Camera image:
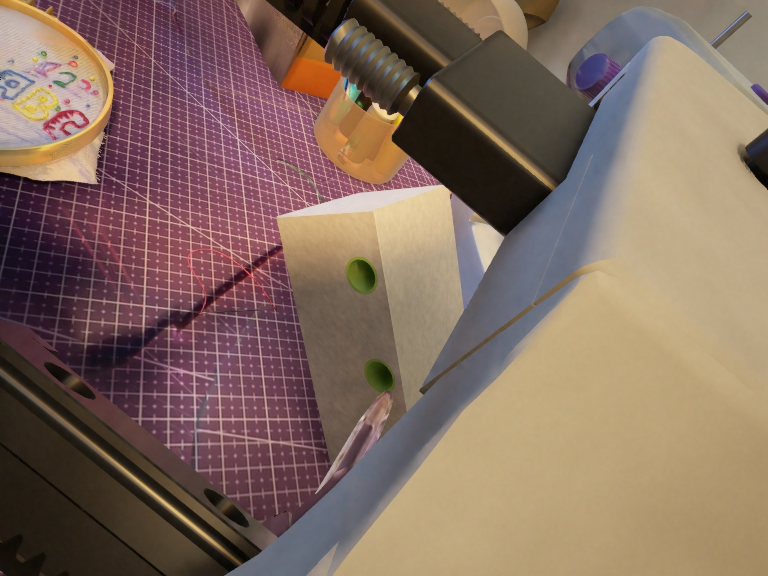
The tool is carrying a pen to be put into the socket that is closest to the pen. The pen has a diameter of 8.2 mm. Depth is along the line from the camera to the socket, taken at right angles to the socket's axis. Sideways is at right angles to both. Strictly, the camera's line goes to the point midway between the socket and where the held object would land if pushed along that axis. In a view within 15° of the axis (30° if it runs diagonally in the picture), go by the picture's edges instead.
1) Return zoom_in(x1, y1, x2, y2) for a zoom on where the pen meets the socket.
zoom_in(300, 320, 450, 470)
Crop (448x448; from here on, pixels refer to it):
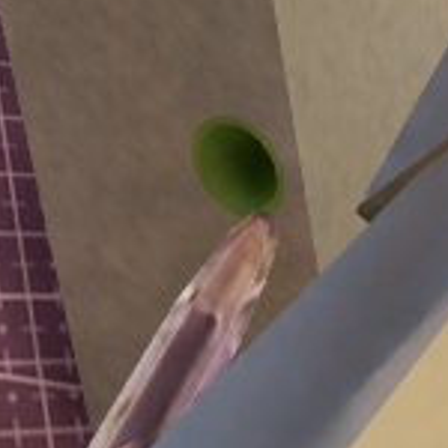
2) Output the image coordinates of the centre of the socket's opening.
[237, 167]
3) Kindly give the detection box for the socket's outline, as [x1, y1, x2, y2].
[199, 124, 277, 210]
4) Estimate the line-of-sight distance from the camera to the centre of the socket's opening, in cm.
18.6 cm
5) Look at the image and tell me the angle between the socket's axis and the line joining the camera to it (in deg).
46°
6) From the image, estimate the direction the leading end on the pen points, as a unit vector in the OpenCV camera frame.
[0.37, -0.48, 0.79]
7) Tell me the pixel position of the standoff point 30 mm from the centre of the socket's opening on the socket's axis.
[74, 295]
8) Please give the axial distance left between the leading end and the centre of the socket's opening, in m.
0.0032 m
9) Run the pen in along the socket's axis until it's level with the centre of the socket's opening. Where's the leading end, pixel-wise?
[282, 204]
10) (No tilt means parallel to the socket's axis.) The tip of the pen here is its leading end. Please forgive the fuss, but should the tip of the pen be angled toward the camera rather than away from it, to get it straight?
Yes
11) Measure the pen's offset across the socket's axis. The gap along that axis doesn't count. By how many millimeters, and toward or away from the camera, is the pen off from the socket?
2.2 mm toward the camera.
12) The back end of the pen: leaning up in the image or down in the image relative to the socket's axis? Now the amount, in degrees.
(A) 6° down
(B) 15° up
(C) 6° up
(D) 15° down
D
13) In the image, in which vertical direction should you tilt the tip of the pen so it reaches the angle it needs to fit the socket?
Down
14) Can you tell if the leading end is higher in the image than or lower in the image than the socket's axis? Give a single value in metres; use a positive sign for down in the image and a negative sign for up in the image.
0.0067
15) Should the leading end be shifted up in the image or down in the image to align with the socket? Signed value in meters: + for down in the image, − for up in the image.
-0.0067
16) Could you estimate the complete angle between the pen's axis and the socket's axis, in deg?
15°
